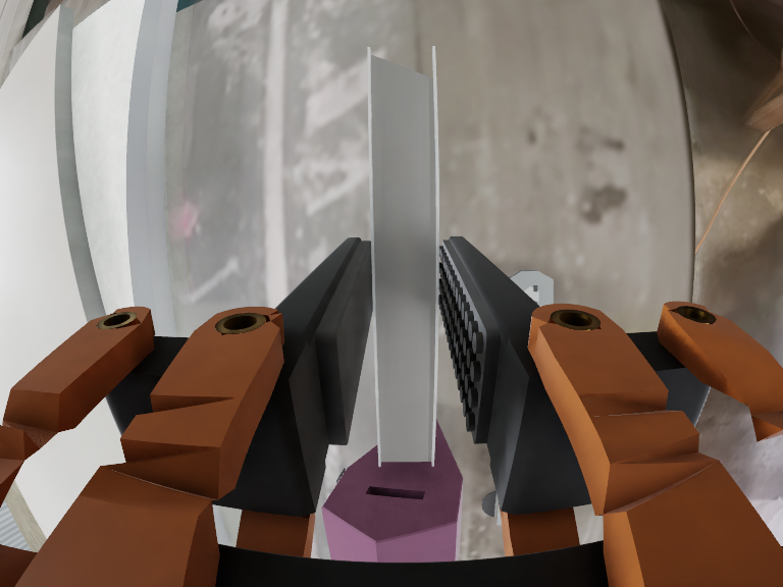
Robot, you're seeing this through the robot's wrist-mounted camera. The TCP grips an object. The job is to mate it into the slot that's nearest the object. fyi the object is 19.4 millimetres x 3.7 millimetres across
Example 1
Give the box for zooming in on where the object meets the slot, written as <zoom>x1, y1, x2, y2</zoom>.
<zoom>200, 230, 500, 530</zoom>
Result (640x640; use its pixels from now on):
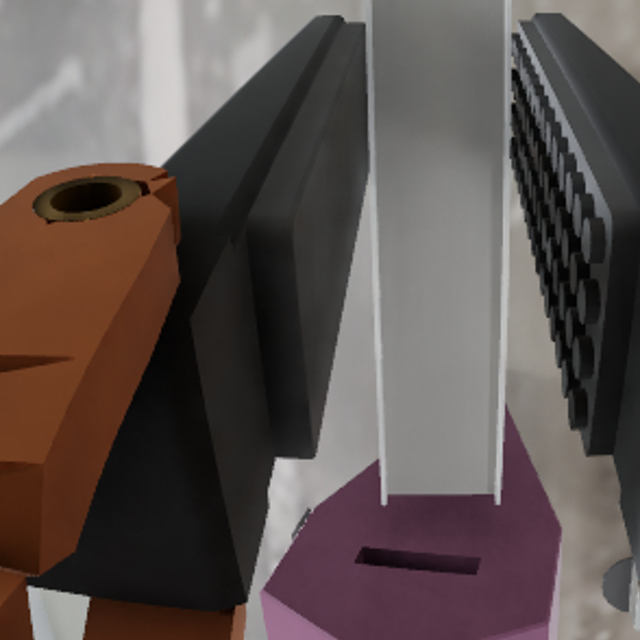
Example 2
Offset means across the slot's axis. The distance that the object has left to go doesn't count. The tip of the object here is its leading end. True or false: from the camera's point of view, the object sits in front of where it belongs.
False
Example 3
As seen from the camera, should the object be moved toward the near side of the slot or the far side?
near
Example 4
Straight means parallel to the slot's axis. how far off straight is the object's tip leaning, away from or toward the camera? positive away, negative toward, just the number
+6°
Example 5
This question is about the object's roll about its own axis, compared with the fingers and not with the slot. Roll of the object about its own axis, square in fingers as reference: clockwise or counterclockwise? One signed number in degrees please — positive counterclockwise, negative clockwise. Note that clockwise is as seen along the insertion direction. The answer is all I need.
0
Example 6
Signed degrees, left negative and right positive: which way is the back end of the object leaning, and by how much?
+2°
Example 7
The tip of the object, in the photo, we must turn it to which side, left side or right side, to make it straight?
right
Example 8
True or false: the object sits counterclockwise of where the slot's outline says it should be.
True.
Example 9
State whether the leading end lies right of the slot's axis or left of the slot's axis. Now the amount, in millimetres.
Right, 4 mm
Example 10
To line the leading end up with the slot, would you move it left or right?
Left
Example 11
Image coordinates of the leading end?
[441, 498]
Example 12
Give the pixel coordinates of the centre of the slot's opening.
[417, 561]
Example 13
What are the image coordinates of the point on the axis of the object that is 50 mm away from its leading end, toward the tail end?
[440, 216]
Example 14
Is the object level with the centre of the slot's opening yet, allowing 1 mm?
No
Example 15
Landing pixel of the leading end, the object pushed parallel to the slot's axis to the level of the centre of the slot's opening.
[443, 546]
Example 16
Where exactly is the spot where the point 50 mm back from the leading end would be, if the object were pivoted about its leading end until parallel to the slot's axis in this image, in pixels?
[428, 207]
